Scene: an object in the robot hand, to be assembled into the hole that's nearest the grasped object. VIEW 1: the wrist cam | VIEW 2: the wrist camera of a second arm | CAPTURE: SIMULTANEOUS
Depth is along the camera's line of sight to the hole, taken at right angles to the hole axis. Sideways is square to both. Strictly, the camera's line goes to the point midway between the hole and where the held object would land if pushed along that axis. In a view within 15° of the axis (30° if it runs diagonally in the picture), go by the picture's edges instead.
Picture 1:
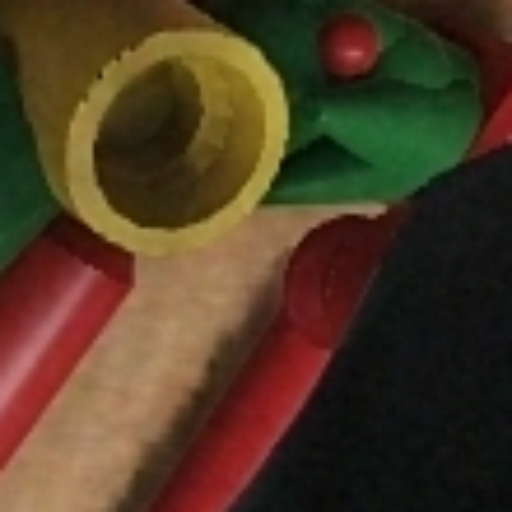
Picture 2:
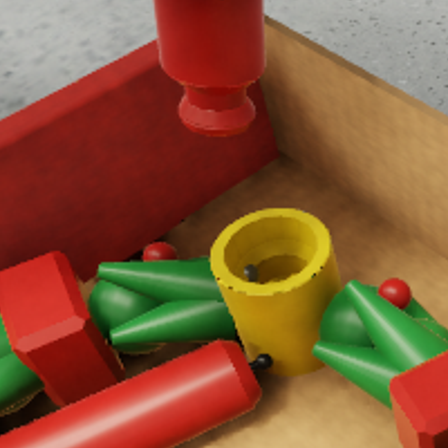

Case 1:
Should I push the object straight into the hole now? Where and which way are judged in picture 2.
No. Tilt the object's rear end 13° left and 6° closer to the camera, pivoting on its leading end. Then guide it straight in.
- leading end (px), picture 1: [335, 280]
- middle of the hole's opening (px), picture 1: [181, 142]
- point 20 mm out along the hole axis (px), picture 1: [278, 213]
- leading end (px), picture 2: [218, 120]
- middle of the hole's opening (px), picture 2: [270, 248]
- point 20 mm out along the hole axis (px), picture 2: [245, 172]
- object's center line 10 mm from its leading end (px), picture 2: [214, 64]
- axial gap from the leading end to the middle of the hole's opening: 32 mm
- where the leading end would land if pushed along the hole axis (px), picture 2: [263, 253]
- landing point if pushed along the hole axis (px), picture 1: [173, 158]
